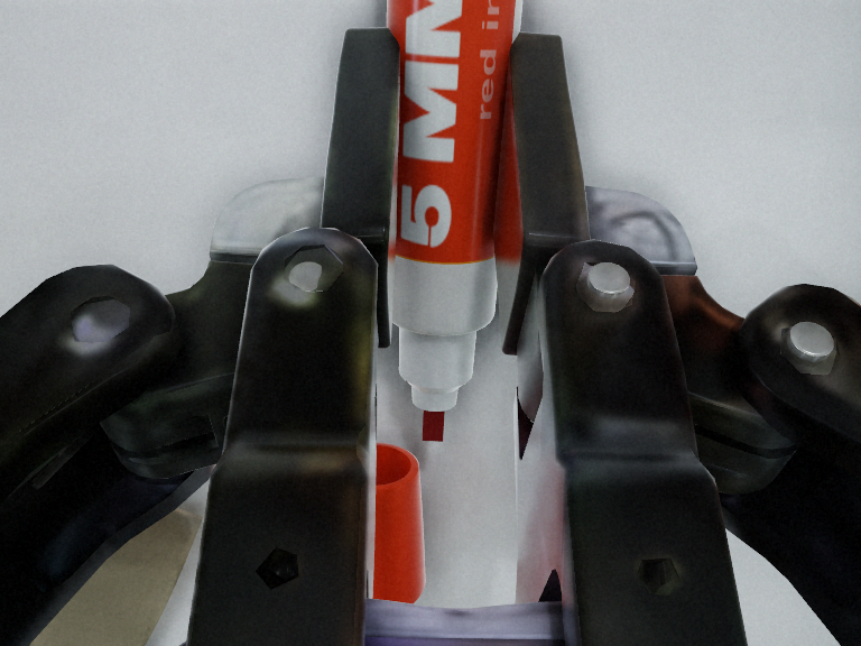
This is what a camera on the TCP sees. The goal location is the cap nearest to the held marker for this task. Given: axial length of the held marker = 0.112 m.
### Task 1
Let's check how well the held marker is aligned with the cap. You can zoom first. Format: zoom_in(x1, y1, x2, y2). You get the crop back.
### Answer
zoom_in(290, 250, 590, 550)
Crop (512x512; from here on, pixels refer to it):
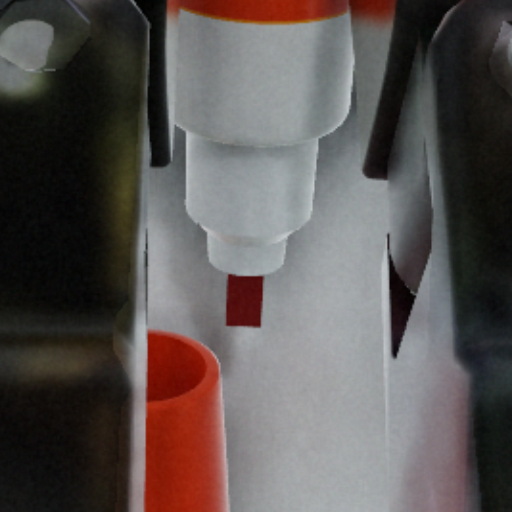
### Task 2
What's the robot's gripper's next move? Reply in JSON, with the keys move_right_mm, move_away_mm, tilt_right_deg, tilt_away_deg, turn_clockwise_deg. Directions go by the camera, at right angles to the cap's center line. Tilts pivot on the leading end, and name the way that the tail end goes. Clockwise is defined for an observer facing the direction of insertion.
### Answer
{"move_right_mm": -9.2, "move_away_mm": 2.5, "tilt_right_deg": 0, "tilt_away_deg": 0, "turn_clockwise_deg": 0}
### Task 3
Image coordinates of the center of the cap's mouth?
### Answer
(142, 366)
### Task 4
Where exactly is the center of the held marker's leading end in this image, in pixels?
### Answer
(243, 318)
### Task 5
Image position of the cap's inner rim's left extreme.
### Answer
(78, 365)
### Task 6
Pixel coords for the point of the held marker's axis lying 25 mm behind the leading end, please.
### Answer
(256, 60)
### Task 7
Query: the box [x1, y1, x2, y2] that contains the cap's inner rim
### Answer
[78, 334, 205, 402]
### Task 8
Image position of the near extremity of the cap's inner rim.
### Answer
(139, 402)
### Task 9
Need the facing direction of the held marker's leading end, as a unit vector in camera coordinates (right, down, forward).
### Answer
[-0.04, 0.92, 0.39]
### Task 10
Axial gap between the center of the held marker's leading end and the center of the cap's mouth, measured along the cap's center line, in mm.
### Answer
7.0 mm
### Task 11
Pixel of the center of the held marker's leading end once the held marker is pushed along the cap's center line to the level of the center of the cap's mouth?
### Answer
(240, 383)
